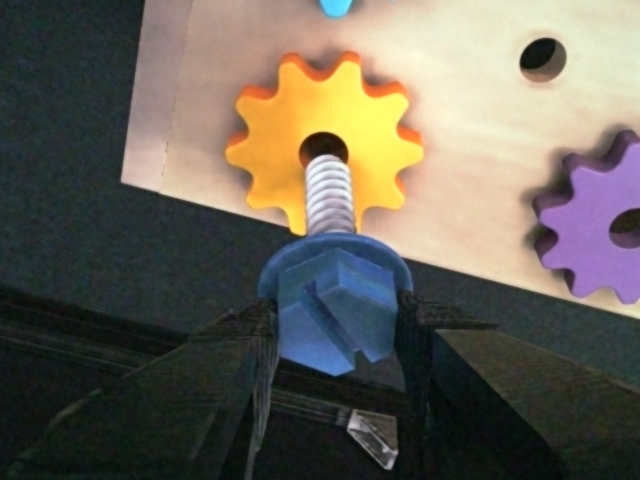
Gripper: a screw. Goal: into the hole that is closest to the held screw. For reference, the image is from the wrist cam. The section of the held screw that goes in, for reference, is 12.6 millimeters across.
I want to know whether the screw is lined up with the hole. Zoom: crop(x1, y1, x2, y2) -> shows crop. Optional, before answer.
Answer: crop(230, 120, 450, 340)
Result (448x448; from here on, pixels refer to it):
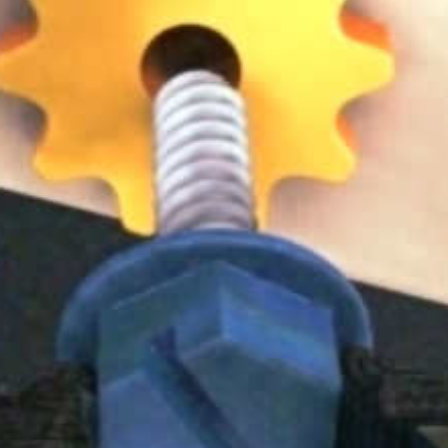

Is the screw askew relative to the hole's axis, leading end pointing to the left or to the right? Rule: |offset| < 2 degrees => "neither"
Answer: left

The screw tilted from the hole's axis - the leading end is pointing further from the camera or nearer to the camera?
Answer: nearer

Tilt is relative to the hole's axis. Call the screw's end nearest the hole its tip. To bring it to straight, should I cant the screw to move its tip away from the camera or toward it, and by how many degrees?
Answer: Tip away from the camera, 8.1°

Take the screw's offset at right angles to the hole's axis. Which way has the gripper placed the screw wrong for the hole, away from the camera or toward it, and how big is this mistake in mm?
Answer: Away from the camera, 4.1 mm.

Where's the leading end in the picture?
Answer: (194,104)

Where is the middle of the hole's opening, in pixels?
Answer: (190,71)

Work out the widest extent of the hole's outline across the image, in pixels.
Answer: 101

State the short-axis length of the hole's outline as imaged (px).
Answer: 92

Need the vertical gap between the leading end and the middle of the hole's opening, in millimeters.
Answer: 1.3

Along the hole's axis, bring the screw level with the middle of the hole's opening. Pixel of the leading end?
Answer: (194,99)

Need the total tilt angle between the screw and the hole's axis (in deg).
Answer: 9.4
